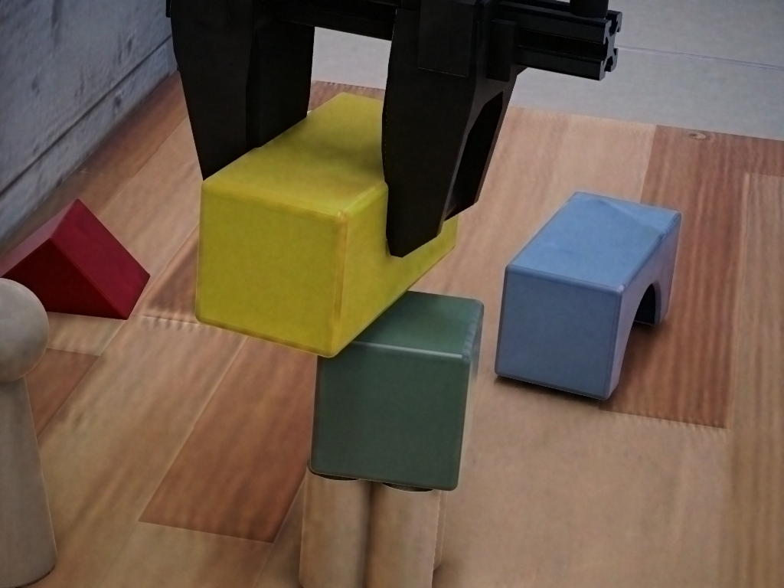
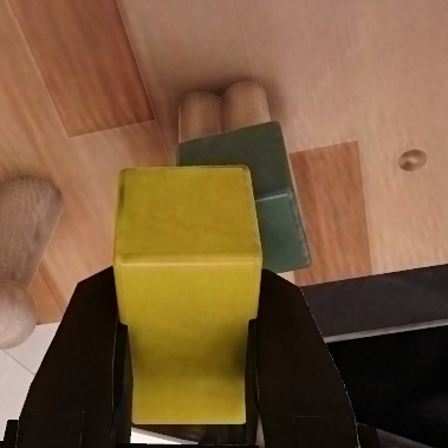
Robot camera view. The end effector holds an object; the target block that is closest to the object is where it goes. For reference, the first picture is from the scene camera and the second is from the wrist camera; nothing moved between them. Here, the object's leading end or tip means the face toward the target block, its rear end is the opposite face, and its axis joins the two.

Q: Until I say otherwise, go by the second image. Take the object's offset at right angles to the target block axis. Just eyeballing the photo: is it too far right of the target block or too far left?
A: It's too far left.
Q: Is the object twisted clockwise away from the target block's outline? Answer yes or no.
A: Yes
